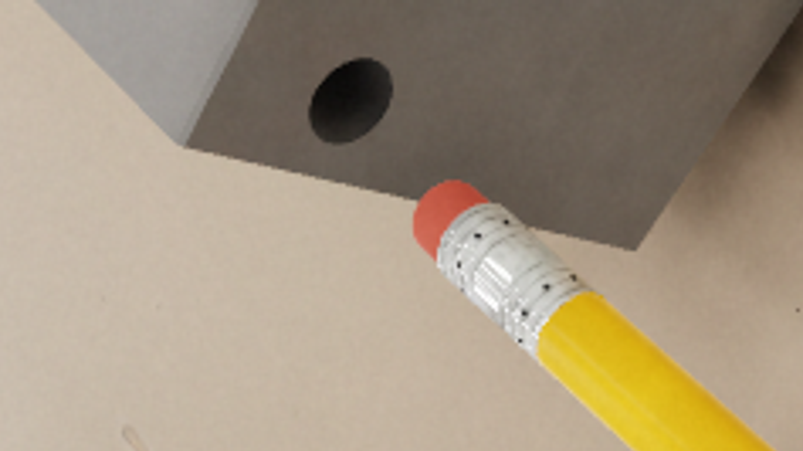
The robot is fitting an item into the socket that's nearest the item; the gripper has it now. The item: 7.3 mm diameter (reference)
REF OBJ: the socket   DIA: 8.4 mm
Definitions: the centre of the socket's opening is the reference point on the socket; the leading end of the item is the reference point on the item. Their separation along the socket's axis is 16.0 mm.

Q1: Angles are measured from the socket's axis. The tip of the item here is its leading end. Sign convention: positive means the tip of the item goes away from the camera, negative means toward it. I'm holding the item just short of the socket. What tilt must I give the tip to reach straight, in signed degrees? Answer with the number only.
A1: -7
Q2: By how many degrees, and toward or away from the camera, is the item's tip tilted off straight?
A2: 7 degrees, away from the camera.
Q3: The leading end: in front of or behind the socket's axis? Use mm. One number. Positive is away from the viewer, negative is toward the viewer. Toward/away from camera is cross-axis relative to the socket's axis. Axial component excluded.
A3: -3.7
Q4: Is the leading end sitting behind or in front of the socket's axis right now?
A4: In front
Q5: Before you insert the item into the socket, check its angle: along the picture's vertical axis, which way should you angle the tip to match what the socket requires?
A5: Up
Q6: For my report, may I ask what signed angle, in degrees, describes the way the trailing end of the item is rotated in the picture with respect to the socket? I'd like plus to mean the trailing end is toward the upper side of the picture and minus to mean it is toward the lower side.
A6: +2°
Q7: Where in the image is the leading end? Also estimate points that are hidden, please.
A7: [441, 212]
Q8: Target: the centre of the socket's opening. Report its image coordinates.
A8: [351, 102]
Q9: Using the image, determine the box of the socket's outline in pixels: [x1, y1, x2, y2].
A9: [309, 58, 392, 144]
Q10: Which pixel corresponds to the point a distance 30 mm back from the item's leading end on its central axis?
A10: [686, 435]
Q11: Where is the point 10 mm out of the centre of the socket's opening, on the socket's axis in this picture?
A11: [426, 174]
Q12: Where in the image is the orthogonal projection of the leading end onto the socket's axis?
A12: [472, 218]
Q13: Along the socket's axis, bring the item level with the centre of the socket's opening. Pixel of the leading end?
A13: [318, 92]
